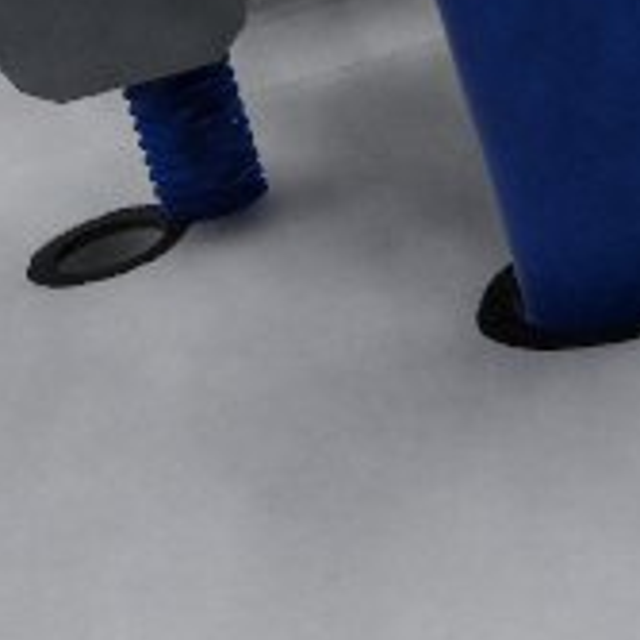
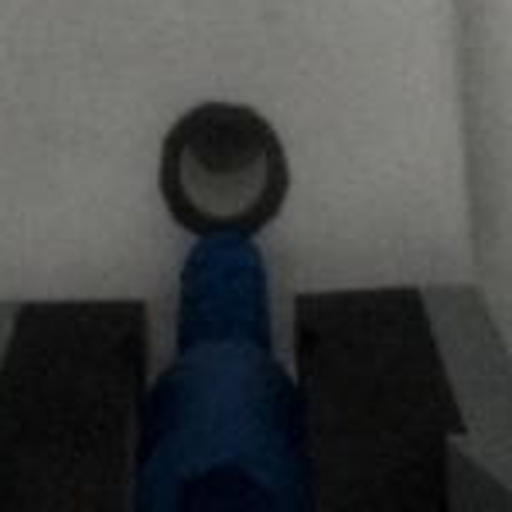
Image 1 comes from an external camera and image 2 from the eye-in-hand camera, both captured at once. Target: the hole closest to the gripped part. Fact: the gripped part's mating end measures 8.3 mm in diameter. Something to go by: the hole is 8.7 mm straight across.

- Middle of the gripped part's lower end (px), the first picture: (214, 200)
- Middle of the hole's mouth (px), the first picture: (108, 245)
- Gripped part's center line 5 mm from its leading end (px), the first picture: (194, 138)
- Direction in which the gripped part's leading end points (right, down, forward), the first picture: [0.28, 0.88, 0.39]
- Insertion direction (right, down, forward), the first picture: [0.29, 0.86, 0.41]
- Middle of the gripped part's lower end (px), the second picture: (224, 275)
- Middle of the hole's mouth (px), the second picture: (223, 172)
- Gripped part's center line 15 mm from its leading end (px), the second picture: (223, 384)
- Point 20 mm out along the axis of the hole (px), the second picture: (216, 290)
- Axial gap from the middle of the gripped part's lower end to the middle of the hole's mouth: 1.1 mm
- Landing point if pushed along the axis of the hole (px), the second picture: (224, 269)
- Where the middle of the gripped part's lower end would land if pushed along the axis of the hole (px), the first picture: (218, 213)
